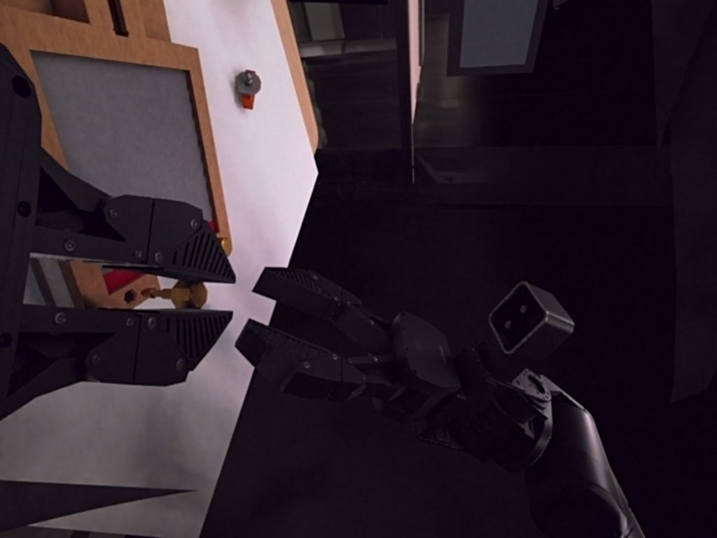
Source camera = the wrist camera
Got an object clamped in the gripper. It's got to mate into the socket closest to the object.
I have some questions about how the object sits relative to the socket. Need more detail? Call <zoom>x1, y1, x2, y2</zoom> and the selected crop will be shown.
<zoom>80, 240, 190, 350</zoom>
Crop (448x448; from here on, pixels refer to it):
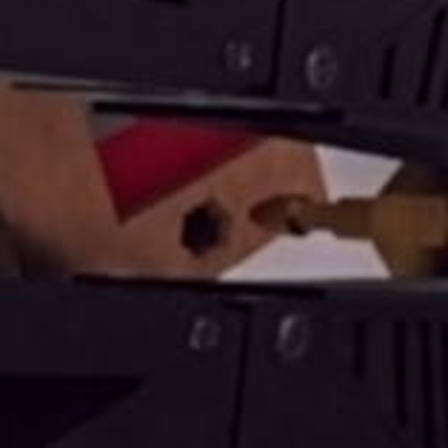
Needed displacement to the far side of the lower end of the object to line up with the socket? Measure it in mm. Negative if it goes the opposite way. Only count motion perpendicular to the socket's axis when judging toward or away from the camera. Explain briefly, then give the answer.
Leading end at [253, 213], socket at [206, 231]
Gap along the axis ≈ 13.5 mm
Pushed straight in, it lands at [168, 208]
Its miss has a component of 40.6 px to the near side
Scale that way ≈ 5.61 px/mm
Offset = 40.6 / 5.61 = 7.2 mm
=> 7.2
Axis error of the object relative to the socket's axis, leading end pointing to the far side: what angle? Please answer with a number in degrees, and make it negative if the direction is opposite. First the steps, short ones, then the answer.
Leading end at [253, 213]
20 mm back along its center line: [381, 219]
If it were straight, that would be at [382, 222]
The difference has a component of 1.6 px to the near side
At about 4.98 px/mm, that's 1.6 / 4.98 = 0.3 mm
Its tail end leans asin(0.3 / 20) = 1° that way, so its leading end points to the far side
=> 1
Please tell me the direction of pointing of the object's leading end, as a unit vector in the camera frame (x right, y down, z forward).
[-0.98, -0.03, 0.21]
